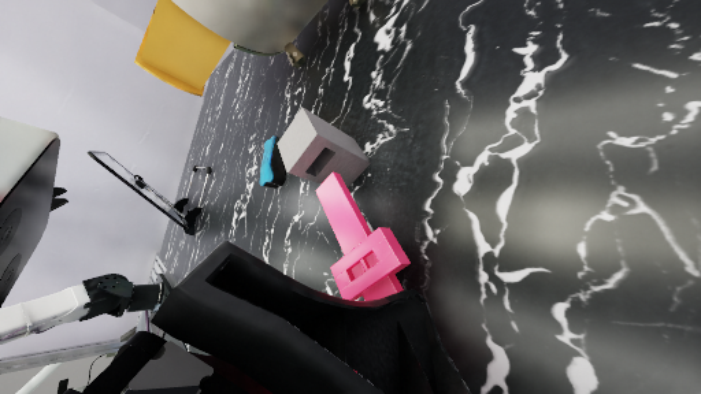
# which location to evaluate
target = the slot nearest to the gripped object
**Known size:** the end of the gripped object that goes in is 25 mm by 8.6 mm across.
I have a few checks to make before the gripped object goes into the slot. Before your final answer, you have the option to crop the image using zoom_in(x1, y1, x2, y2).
zoom_in(240, 130, 410, 300)
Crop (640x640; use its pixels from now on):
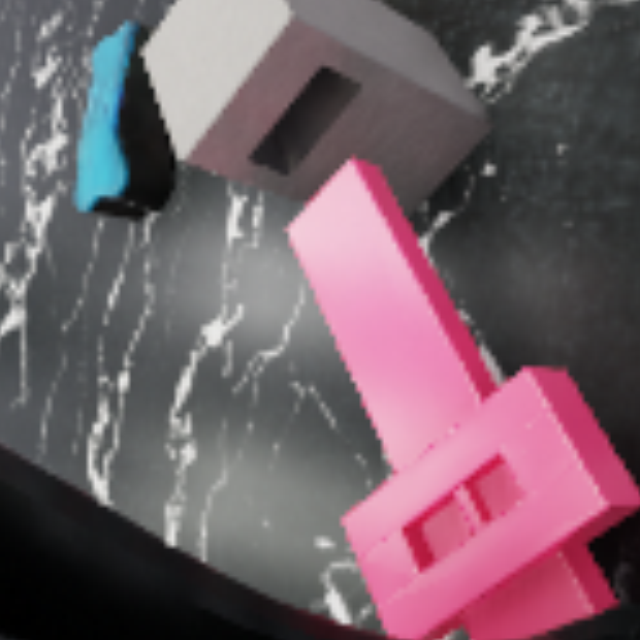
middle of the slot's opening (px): (305, 123)
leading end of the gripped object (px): (330, 197)
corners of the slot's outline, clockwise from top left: (322, 64), (364, 85), (289, 176), (245, 160)
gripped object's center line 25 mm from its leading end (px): (372, 282)
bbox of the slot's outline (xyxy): [245, 64, 364, 176]
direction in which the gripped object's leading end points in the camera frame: [-0.41, -0.76, 0.50]
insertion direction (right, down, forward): [-0.39, -0.71, 0.58]
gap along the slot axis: 15.4 mm
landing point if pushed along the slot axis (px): (309, 153)
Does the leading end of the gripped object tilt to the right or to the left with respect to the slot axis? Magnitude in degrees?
0°
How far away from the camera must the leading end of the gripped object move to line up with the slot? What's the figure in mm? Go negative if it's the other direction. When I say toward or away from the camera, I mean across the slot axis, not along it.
-9.4
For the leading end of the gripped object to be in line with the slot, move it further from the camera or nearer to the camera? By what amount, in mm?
9.4 mm nearer
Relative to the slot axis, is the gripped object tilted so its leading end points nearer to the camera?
yes
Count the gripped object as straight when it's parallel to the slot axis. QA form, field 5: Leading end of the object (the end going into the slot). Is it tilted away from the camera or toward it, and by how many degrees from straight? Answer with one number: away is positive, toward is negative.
-5°
